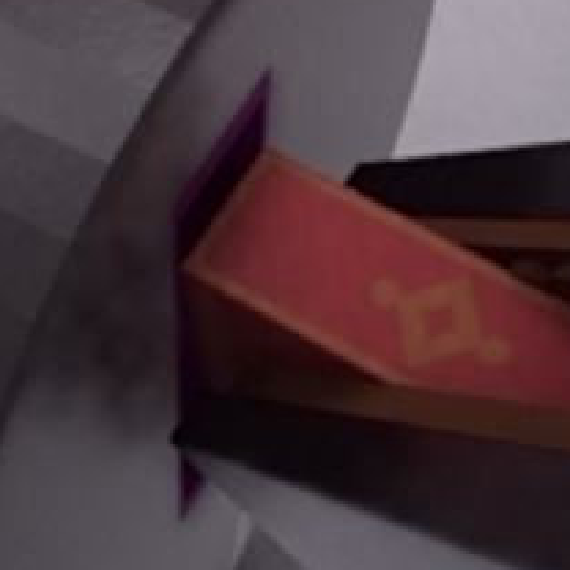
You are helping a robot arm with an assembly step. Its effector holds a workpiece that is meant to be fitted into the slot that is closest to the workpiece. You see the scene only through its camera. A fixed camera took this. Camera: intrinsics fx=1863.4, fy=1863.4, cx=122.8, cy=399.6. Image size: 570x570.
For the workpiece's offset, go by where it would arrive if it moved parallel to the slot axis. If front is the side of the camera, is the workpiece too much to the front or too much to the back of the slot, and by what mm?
Too much to the front, 4.5 mm.
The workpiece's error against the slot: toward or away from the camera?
Toward
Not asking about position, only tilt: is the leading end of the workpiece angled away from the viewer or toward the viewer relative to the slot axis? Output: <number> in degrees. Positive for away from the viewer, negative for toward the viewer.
3
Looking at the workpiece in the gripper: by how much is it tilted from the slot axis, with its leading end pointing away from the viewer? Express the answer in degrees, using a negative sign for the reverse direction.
3
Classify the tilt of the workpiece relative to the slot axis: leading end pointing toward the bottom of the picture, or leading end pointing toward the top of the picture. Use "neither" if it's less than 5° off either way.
neither
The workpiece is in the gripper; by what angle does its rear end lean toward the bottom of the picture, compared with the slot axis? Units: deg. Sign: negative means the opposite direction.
3
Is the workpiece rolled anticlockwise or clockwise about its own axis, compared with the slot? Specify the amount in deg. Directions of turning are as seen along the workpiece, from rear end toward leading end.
anticlockwise, 8°
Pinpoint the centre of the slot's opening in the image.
(219, 326)
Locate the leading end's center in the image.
(244, 339)
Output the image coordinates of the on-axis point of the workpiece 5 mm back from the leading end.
(301, 371)
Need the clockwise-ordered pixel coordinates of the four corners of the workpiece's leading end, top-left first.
(265, 143), (294, 391), (229, 489), (177, 268)
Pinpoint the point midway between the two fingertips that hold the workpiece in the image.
(385, 394)
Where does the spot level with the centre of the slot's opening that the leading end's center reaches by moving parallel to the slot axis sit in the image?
(206, 320)
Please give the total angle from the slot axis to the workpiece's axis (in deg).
4°
